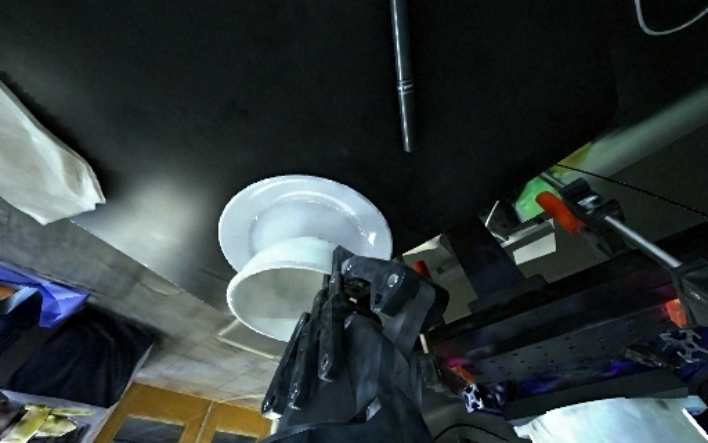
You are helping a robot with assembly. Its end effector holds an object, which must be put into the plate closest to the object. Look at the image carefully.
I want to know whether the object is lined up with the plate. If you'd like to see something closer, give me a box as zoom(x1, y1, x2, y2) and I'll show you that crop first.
zoom(170, 100, 450, 380)
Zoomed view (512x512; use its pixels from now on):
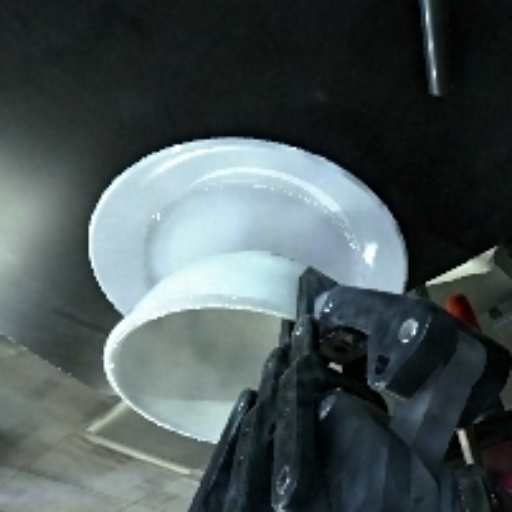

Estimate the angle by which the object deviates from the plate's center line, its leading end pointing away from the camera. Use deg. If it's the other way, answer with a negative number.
-1

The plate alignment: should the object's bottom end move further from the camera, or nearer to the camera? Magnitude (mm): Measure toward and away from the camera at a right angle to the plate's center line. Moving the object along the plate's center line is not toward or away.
Can't tell exactly from this view: probably between 7.0 mm nearer and 3.0 mm further. A closer look or another angle would help.
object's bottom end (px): (262, 293)
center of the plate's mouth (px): (253, 281)
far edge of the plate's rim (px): (239, 364)
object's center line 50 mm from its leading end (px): (247, 365)
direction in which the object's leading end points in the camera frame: [0.02, -0.62, 0.79]
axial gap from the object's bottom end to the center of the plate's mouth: 5.9 mm
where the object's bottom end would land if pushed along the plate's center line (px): (264, 286)
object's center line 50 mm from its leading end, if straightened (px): (250, 365)
